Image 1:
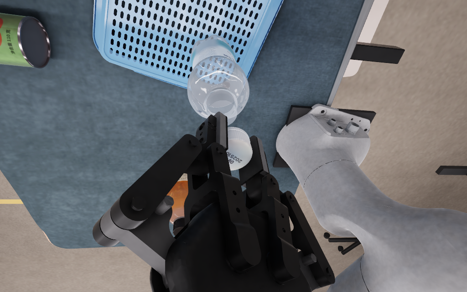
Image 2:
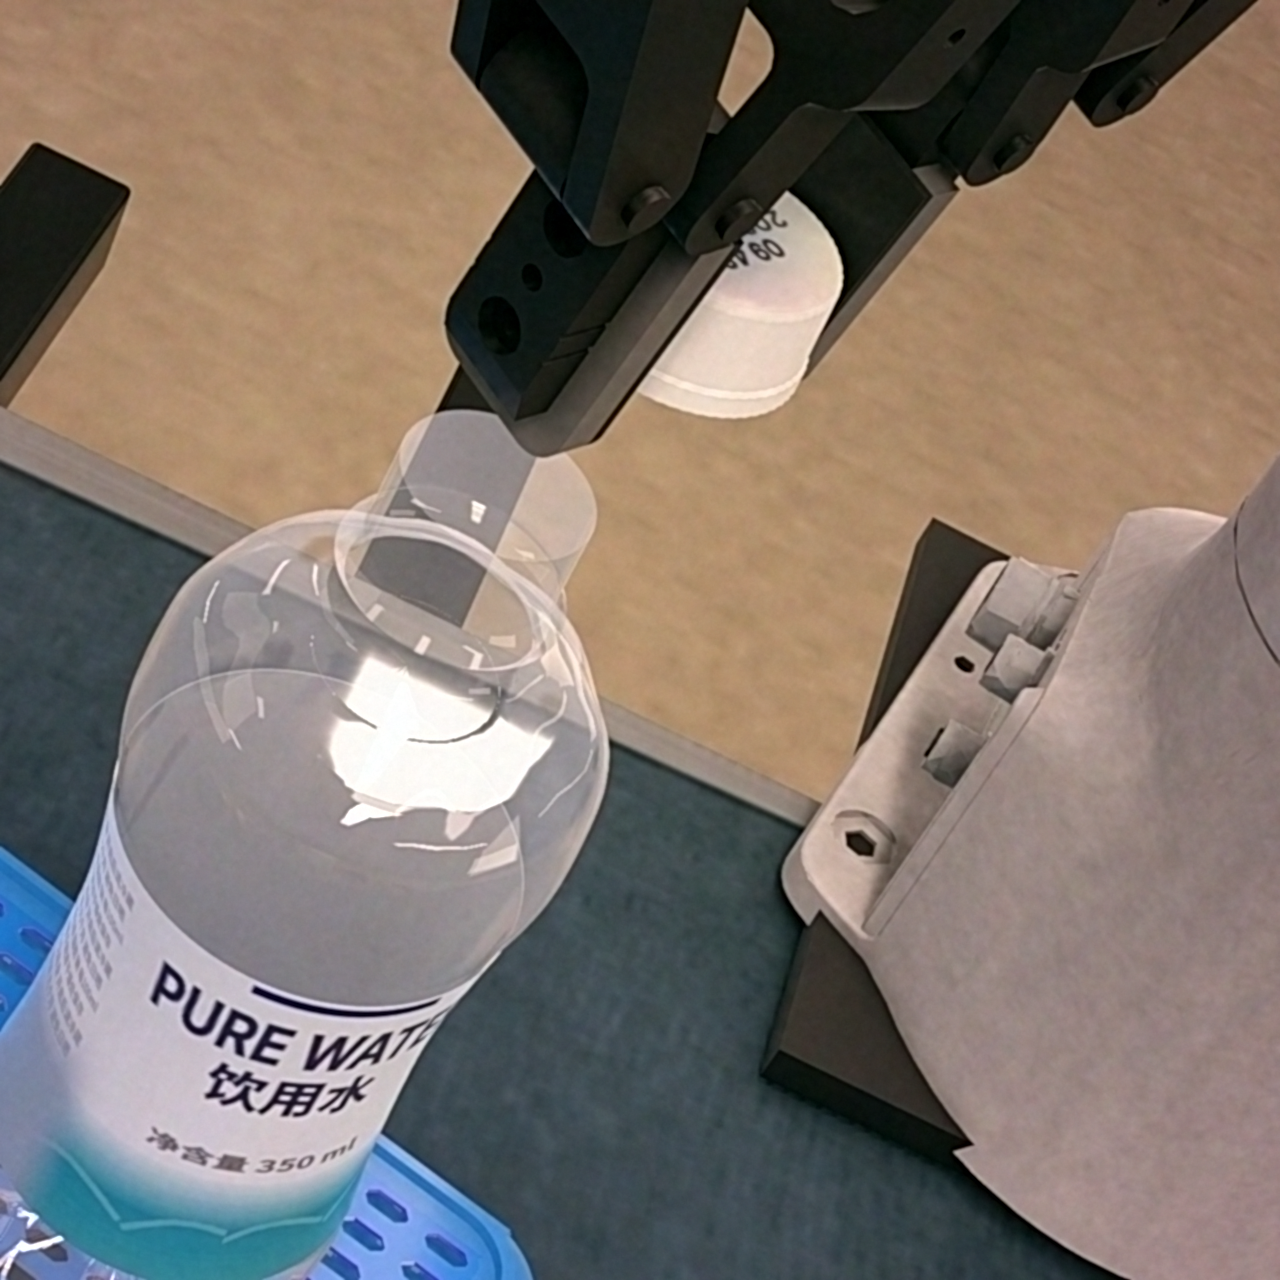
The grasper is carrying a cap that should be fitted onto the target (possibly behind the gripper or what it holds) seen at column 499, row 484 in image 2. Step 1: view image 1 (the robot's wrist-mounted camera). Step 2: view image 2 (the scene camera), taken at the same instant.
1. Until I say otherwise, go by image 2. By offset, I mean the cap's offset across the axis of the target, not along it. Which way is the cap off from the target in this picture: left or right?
right
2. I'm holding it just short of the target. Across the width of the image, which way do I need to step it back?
To the left.
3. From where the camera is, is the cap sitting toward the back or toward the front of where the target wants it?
back
